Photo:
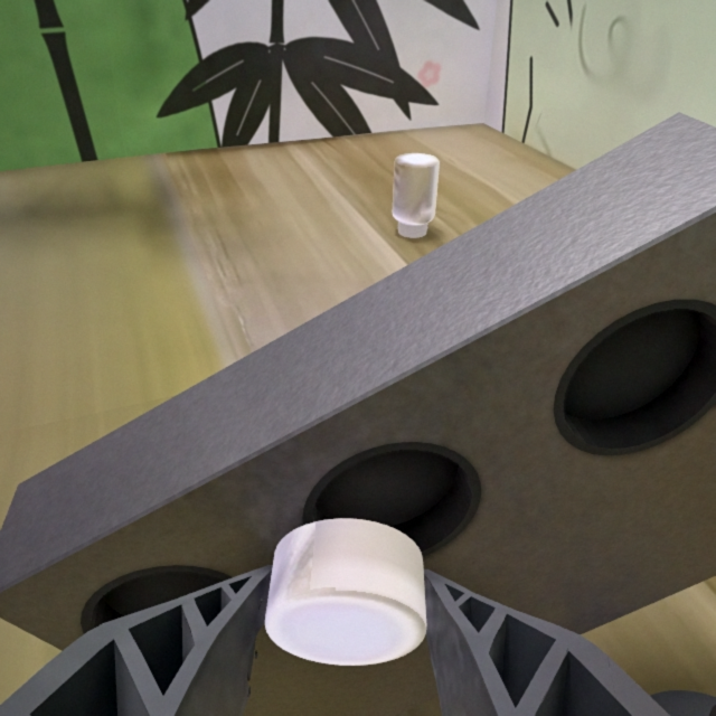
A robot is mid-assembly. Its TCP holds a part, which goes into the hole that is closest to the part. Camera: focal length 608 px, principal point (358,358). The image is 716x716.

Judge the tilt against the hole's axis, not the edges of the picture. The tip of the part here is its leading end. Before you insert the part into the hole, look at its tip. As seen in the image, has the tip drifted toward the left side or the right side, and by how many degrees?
The right side, 12 degrees
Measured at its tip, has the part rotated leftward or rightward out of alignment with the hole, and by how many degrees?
Rightward, 12°
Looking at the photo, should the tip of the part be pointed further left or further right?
It should be pointed further left.
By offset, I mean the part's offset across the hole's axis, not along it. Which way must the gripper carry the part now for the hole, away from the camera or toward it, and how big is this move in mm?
Toward the camera, 4.2 mm.
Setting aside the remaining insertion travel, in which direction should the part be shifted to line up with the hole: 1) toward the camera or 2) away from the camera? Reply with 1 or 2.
1
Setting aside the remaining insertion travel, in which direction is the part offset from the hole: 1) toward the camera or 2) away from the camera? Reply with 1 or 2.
2
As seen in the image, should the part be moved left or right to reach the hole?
Right
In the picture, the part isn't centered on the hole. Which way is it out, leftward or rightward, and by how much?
Leftward, 10.3 mm
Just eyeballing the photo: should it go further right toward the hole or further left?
It should go further right.
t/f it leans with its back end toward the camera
false
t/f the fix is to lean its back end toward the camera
true
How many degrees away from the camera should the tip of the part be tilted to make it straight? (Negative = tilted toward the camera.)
4°
